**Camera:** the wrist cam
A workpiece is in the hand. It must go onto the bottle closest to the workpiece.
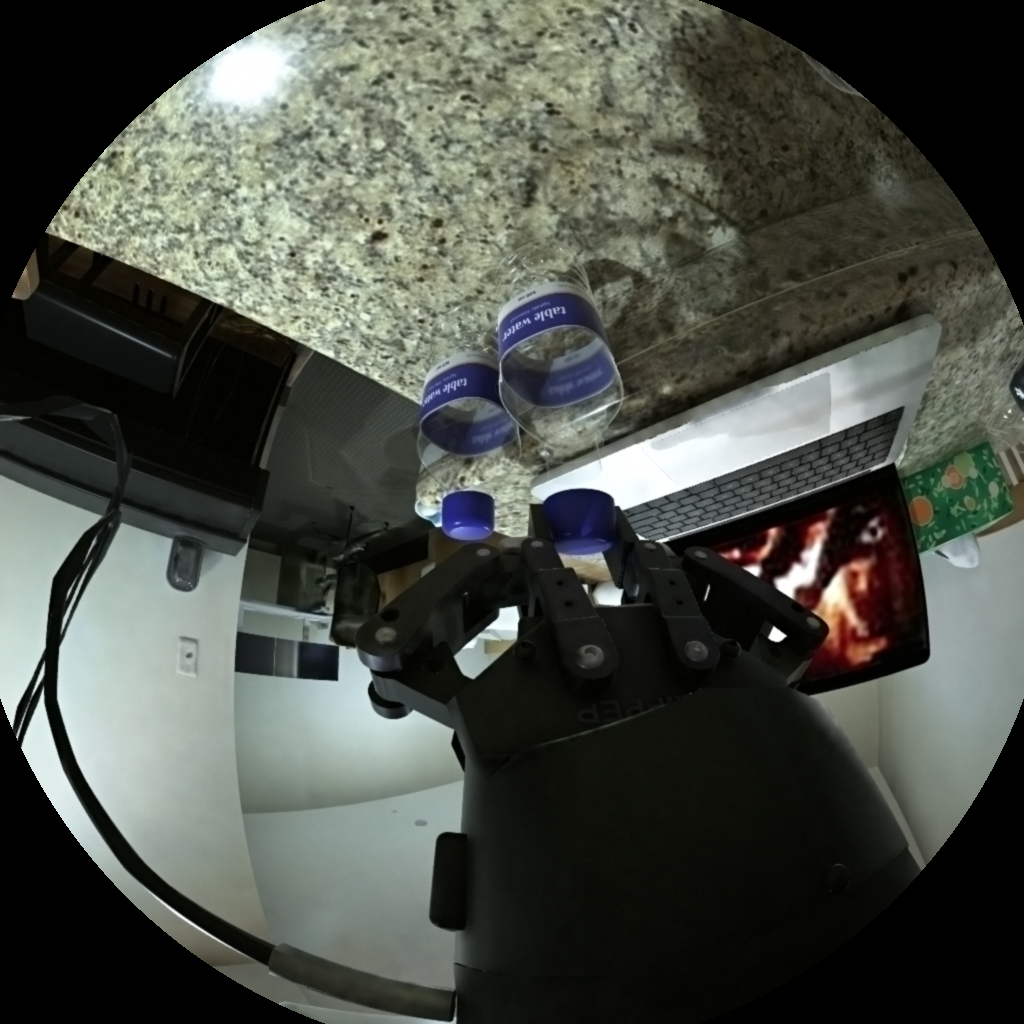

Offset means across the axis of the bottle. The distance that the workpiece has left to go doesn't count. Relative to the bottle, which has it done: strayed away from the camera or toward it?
toward
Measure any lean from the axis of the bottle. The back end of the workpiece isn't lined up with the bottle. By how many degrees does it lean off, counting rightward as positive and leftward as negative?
-4.1°
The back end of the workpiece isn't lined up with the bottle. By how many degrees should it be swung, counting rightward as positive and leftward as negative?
+4.1°
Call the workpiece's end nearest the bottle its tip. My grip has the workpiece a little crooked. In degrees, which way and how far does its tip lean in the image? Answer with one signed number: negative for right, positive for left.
-4.1°
